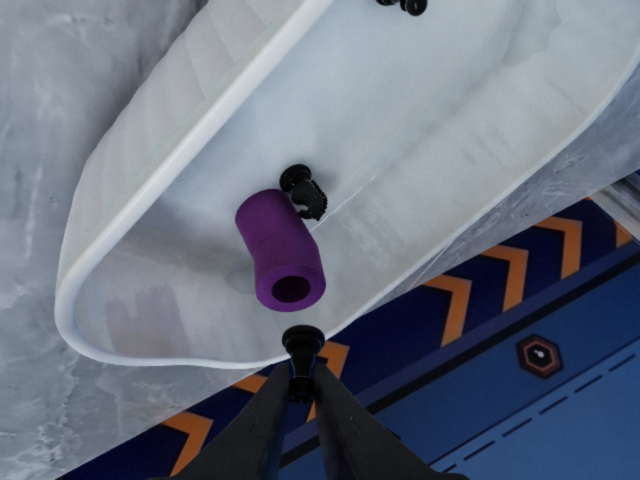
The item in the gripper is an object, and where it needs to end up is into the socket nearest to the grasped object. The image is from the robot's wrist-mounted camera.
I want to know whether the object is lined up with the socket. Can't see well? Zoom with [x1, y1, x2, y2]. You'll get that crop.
[200, 260, 390, 450]
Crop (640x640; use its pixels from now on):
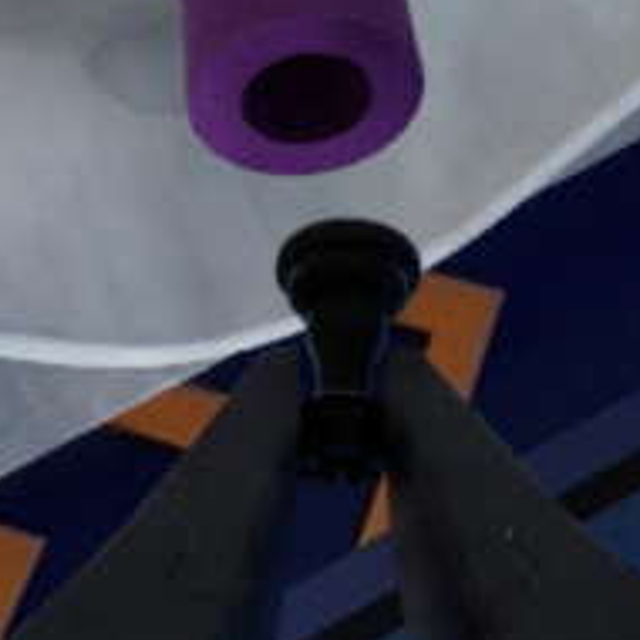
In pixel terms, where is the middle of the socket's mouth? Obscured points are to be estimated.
(307, 99)
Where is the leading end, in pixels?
(348, 257)
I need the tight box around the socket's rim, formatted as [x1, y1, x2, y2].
[240, 52, 373, 144]
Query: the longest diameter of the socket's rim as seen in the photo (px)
134 px
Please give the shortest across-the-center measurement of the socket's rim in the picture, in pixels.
89 px
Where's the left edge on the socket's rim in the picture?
(240, 110)
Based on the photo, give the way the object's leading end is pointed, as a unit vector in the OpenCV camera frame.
[0.00, -0.68, 0.73]
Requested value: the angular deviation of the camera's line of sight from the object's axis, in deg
55°
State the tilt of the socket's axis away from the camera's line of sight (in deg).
48°
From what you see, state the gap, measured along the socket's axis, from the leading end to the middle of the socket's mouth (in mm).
31.5 mm
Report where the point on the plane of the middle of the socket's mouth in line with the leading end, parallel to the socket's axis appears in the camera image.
(320, 76)
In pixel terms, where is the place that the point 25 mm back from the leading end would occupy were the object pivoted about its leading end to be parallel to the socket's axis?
(376, 436)
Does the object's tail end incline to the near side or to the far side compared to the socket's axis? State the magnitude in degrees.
far side, 1°
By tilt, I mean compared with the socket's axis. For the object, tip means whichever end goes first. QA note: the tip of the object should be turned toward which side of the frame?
Left
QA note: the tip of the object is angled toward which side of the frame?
Right
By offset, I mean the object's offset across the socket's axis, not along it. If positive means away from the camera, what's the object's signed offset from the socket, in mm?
-4.4 mm
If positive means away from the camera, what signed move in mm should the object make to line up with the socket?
+4.4 mm
